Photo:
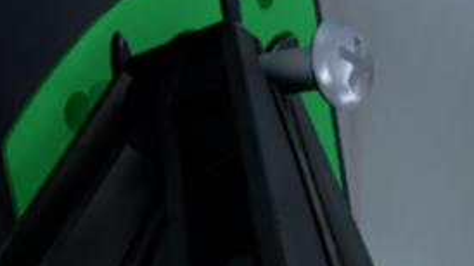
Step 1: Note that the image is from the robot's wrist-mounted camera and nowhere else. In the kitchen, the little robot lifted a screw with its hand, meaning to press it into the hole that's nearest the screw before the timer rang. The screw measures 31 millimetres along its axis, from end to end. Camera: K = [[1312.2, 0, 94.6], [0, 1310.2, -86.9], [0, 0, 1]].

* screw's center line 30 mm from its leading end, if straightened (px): (376,125)
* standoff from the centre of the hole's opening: 3.6 mm

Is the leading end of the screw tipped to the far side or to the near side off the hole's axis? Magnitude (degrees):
far side, 9.1 degrees

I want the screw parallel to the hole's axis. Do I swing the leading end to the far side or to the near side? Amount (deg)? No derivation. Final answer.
near side, 9.1 degrees
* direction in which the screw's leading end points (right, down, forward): [-0.68, 0.21, 0.70]
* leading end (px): (101,100)
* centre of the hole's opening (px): (78,112)
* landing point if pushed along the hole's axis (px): (74,98)

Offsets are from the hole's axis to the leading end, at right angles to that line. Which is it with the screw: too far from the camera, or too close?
Too close to the camera, 0.9 mm.

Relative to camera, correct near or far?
Far

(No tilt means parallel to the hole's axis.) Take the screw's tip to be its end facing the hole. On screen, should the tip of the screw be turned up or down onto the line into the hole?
up

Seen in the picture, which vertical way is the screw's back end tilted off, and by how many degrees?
Up, 9.5°
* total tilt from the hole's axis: 13.1 degrees
